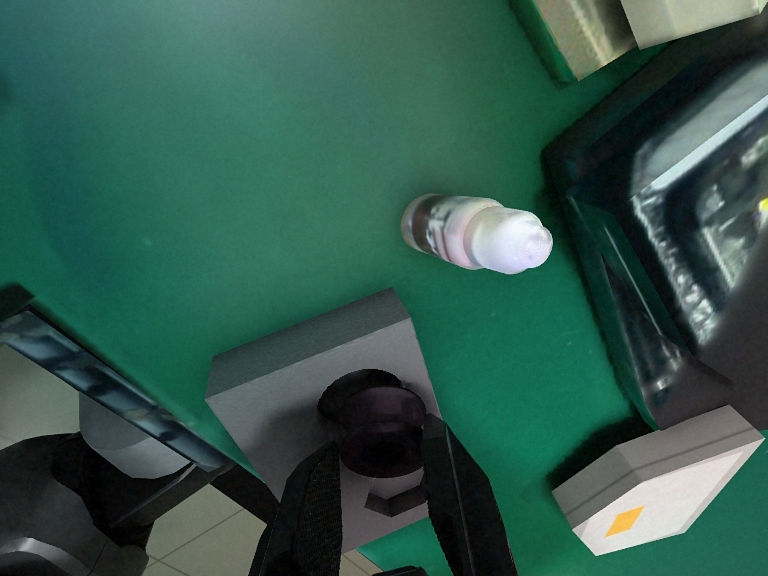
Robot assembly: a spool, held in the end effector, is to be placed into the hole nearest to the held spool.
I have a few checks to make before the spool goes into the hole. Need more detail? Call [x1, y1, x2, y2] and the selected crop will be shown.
[260, 300, 500, 540]
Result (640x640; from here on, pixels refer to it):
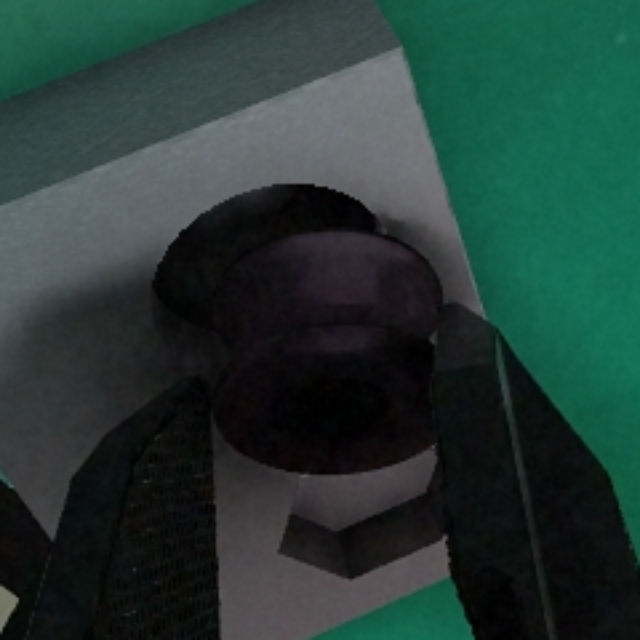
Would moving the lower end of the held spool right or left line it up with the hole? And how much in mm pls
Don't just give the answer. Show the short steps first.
Leading end at (328, 303), hole at (275, 287)
Gap along the axis ≈ 5.2 mm
Pushed straight in, it lands at (319, 278)
Its miss has a component of 44.5 px right
Scale that way ≈ 6.88 px/mm
Offset = 44.5 / 6.88 = 6.5 mm
Final answer: left, 6.5 mm
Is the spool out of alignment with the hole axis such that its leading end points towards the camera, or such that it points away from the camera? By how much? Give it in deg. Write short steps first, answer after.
If it were straight, the spool would be seen about 46° from end-on
It's seen about 54° from end-on
Its back end leans 54 - 46 = 8° away from the camera, so its leading end points towards the camera
Final answer: towards, 8°
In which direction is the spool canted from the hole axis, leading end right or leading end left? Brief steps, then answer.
Leading end at (328, 303)
10 mm back along its center line: (331, 366)
If it were straight, that would be at (346, 356)
The difference has a component of 16.8 px left
At about 7.44 px/mm, that's 16.8 / 7.44 = 2.3 mm
Its back end leans asin(2.3 / 10) = 13° that way, so its leading end points right
Final answer: right
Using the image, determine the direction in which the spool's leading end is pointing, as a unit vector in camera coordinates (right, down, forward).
[-0.05, -0.60, 0.80]
